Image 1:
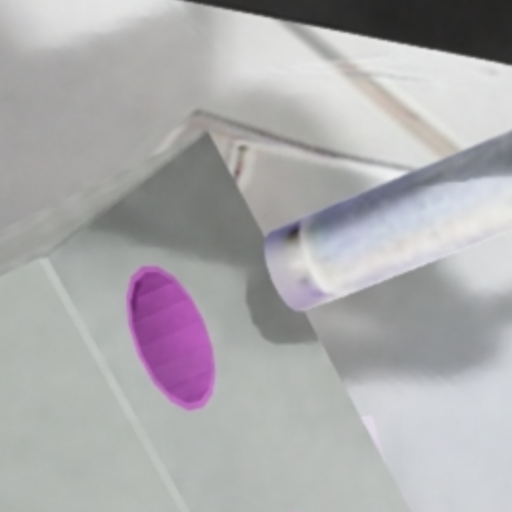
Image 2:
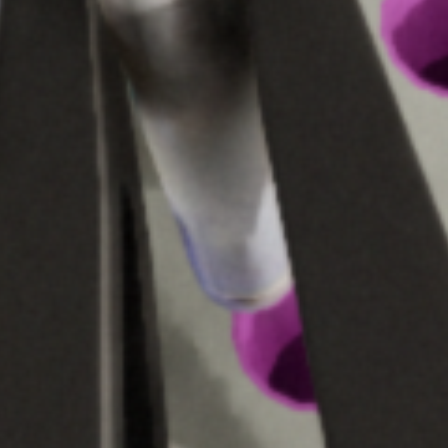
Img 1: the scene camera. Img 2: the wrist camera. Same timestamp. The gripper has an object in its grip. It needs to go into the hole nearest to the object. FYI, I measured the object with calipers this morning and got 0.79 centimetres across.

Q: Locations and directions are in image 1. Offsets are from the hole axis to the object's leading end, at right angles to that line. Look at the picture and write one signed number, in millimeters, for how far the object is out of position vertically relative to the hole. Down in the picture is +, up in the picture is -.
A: -1.3 mm
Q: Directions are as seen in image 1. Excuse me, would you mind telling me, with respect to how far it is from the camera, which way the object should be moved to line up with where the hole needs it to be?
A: Nearer the camera
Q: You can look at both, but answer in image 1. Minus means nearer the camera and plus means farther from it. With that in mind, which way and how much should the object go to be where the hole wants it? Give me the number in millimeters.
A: -5.0 mm
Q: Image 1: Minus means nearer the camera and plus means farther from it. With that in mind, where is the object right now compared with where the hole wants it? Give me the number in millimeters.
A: +5.0 mm
